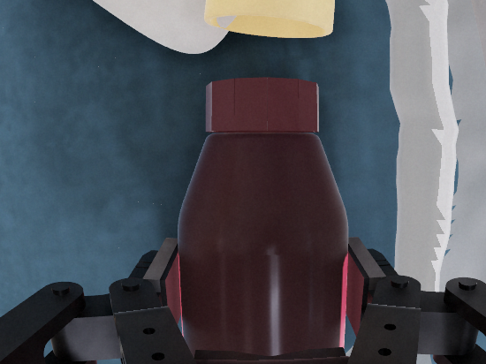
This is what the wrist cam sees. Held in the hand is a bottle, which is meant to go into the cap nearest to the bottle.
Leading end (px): (262, 86)
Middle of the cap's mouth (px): (268, 27)
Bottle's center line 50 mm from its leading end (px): (262, 237)
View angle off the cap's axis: 80°
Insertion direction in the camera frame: [0.09, -0.99, -0.04]
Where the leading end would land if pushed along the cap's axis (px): (268, 27)
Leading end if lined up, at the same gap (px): (262, 86)
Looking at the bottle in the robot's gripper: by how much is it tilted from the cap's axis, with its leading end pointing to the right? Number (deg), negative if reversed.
-5
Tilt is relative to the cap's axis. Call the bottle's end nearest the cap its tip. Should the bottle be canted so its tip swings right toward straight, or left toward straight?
Right
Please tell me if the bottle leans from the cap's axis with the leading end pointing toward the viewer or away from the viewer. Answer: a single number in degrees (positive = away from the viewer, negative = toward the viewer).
6
